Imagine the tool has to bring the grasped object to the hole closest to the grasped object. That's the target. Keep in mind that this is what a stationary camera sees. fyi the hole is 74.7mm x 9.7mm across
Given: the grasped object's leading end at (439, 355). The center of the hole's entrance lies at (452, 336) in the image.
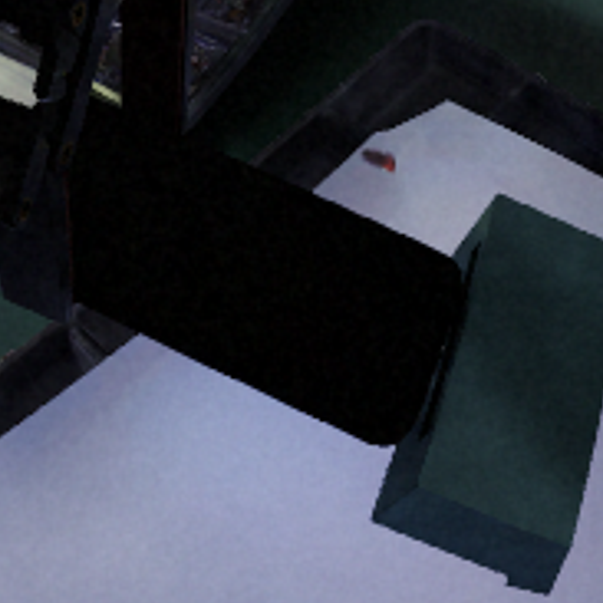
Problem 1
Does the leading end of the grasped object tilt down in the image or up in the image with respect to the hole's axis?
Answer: Down

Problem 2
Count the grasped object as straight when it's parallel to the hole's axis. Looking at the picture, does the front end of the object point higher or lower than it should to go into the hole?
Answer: lower

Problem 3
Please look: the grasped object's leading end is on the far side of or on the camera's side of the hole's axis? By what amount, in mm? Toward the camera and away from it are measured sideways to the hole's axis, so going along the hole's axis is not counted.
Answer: Hard to tell from this view: somewhere between 14 mm to the camera's side and 7 mm to the far side. I'd look again from closer, or from another side.

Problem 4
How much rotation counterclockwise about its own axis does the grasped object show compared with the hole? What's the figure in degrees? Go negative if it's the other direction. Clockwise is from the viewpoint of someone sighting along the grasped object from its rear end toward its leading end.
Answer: 7

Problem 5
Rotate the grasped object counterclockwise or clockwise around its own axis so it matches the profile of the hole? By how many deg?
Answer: 7° clockwise

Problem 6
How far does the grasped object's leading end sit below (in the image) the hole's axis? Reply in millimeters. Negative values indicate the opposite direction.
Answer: 7

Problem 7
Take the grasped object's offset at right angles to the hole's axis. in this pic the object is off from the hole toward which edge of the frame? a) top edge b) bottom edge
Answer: b

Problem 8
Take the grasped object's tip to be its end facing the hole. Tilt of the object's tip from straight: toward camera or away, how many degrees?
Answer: Toward, 4°

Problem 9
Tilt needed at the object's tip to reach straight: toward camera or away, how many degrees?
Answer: Away, 4°

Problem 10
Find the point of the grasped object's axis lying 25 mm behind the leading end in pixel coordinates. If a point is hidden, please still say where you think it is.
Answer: (368, 322)

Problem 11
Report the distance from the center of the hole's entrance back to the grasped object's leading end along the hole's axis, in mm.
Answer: 4

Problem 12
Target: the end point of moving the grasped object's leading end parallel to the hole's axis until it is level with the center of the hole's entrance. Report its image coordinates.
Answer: (450, 360)

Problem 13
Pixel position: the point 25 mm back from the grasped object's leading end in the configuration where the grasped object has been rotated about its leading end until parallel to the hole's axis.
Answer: (368, 325)
